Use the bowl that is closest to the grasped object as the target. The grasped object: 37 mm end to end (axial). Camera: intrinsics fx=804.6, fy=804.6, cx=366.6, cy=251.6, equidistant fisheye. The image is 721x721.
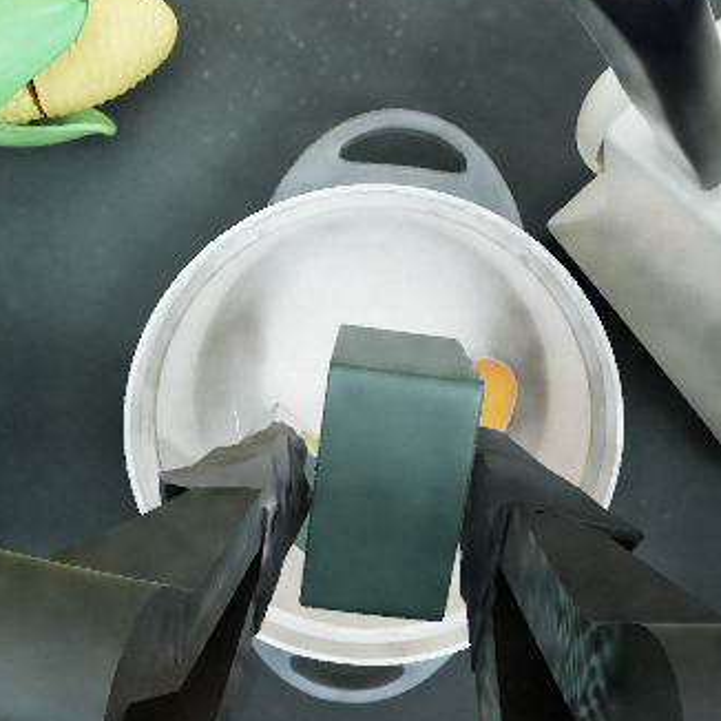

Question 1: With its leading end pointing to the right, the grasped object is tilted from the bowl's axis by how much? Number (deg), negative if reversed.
0.7

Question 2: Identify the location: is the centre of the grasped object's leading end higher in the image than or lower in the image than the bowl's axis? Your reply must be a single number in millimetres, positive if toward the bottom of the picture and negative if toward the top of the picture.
-12.6
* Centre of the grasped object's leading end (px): [384, 428]
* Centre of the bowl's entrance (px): [374, 443]
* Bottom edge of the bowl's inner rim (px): [374, 659]
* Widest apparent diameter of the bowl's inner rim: 486 px
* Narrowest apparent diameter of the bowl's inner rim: 465 px
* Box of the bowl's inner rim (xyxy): [130, 191, 615, 658]
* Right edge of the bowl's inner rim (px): [617, 437]
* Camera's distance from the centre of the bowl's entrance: 18.2 cm
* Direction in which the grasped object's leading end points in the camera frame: [0.01, -0.06, 1.00]
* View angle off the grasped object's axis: 16.2°
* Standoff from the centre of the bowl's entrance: 35.4 mm
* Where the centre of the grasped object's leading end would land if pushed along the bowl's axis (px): [380, 389]
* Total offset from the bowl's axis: 12.7 mm
